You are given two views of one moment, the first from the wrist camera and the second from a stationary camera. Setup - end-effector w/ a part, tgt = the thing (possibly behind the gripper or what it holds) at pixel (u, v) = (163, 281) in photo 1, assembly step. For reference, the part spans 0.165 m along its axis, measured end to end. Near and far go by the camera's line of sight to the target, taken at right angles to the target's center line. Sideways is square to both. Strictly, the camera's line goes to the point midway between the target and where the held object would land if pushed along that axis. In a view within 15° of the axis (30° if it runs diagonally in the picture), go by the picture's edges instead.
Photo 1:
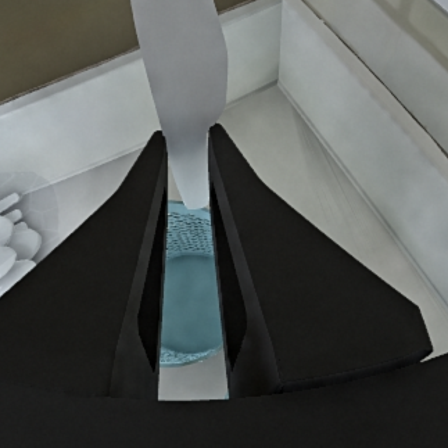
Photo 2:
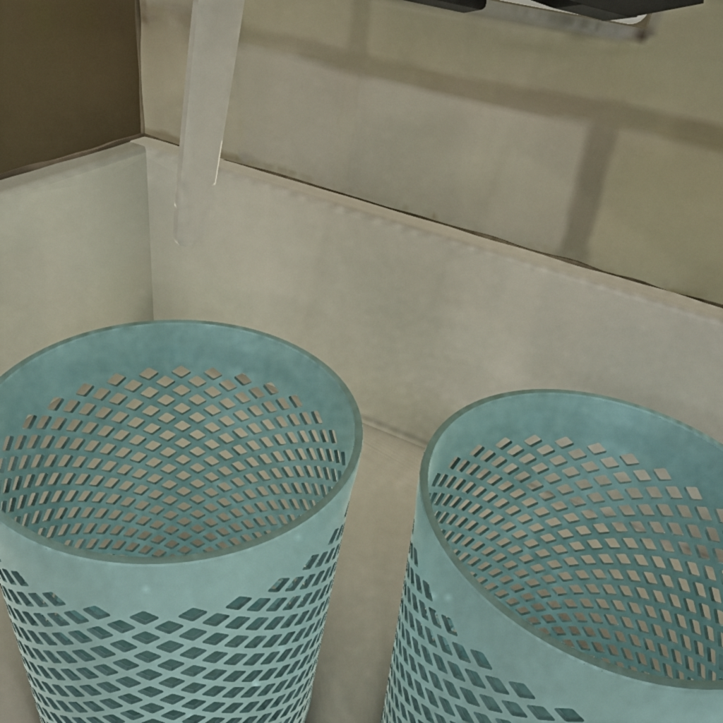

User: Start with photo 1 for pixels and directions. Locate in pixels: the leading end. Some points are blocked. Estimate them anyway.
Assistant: (197, 206)
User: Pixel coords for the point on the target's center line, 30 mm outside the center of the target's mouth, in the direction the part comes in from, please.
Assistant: (151, 270)
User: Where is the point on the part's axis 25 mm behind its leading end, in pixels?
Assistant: (195, 193)
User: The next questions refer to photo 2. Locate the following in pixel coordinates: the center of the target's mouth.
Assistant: (174, 415)
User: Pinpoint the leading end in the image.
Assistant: (188, 244)
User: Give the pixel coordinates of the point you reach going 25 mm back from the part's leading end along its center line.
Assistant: (200, 154)
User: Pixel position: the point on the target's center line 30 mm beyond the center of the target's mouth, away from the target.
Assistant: (171, 306)
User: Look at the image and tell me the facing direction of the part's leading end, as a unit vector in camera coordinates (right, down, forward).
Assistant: [-0.25, 0.79, 0.56]
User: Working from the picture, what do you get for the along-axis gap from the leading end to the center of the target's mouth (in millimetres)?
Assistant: 27.8
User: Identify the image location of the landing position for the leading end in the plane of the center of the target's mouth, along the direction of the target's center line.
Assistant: (189, 334)
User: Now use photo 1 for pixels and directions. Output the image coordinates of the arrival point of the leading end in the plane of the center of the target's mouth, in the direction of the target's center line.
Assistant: (203, 223)
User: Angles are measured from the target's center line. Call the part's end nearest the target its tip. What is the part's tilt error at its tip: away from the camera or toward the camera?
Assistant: The tip is off by 8° away from the camera.
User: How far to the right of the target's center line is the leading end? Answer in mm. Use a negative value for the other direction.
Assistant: 33.6
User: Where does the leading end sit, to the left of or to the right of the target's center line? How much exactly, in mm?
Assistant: 33.6 mm right
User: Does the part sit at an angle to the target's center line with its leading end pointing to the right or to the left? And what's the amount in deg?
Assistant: 1 degree left
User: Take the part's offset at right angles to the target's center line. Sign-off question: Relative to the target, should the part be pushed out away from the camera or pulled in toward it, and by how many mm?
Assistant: In toward the camera, 16.3 mm
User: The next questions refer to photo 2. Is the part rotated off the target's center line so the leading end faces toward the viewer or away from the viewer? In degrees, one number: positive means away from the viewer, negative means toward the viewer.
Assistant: 4
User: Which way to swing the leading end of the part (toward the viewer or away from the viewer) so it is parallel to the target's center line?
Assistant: toward
